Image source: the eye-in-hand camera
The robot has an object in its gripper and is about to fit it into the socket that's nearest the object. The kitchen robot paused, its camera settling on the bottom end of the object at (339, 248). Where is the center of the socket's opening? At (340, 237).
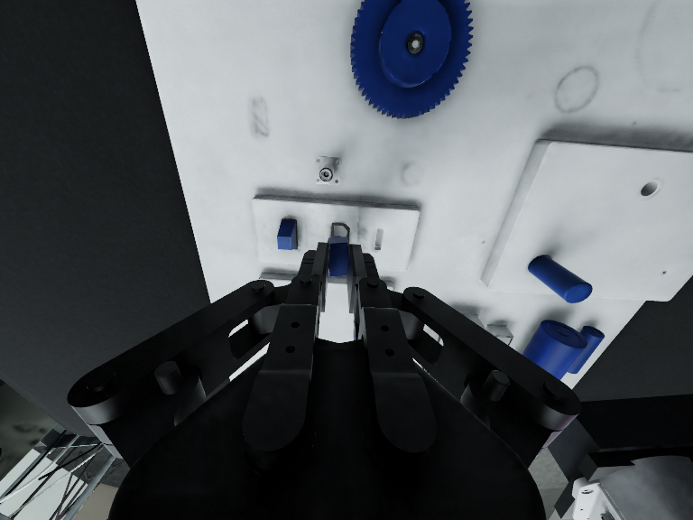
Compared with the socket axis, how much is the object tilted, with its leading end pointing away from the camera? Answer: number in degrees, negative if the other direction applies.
9

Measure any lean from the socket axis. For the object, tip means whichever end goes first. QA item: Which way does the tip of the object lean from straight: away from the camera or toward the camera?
The tip leans 9° away from the camera.

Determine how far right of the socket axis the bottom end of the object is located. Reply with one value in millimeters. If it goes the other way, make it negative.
0.2

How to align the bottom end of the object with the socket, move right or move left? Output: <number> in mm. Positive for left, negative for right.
0.2

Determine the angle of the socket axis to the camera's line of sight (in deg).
23 degrees

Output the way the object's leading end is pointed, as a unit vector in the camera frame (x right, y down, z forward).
[0.00, -0.33, 0.94]

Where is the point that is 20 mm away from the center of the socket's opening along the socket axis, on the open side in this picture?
(339, 249)

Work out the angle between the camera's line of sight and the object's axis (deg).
17 degrees

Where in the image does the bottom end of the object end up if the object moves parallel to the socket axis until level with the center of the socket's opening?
(340, 240)

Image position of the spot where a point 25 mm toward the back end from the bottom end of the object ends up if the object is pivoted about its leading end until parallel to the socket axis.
(338, 266)

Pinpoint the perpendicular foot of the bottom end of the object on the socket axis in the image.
(339, 244)
